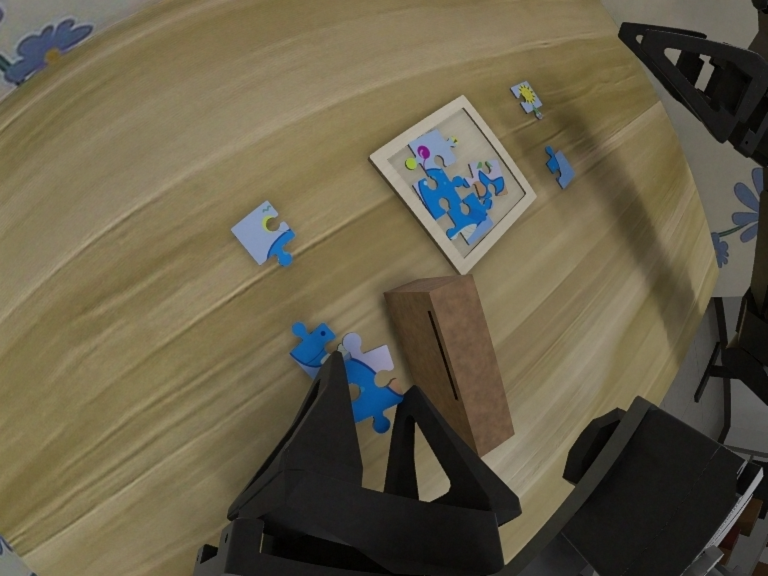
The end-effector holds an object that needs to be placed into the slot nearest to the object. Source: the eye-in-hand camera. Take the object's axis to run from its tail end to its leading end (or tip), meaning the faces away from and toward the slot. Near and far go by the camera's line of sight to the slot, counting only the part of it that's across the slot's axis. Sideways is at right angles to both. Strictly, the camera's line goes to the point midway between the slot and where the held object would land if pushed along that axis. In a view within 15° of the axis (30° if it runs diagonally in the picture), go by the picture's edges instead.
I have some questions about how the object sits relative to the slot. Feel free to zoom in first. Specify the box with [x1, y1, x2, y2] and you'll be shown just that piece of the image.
[310, 240, 520, 450]
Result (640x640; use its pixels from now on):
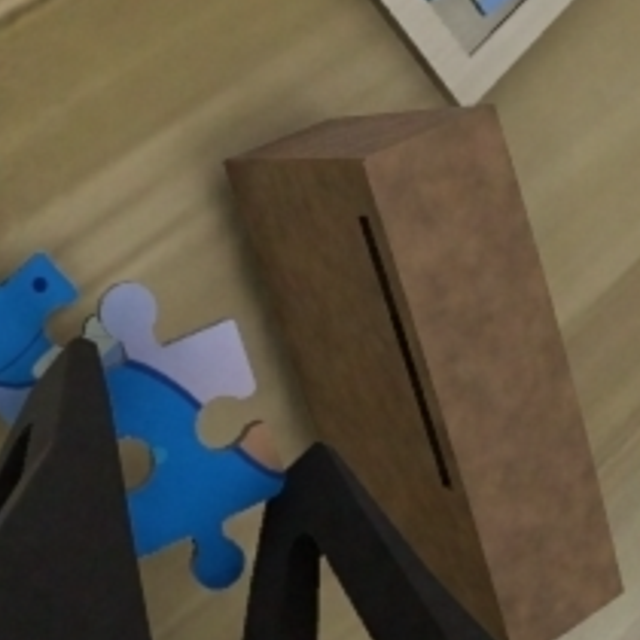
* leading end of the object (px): [259, 404]
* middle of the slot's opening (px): [408, 358]
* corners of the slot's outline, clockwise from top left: [357, 215], [367, 215], [453, 492], [443, 487]
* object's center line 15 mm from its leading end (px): [174, 442]
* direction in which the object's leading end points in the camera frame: [0.88, -0.32, 0.35]
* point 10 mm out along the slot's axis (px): [360, 382]
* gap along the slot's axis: 31 mm
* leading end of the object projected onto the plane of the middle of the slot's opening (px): [419, 326]

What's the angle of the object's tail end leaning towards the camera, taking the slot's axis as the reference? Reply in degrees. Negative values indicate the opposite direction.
+0.6

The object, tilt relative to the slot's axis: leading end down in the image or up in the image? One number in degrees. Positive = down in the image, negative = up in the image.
+0.9

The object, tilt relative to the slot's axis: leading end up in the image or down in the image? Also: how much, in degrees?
0.9° down

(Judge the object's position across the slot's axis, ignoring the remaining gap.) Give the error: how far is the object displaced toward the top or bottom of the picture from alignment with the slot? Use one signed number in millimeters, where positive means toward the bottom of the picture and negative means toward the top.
-4 mm

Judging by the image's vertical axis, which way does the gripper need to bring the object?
Down

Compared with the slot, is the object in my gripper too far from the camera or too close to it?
It's too close to the camera.

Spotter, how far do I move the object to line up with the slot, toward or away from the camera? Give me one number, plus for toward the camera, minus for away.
-10 mm
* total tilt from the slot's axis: 1.1°
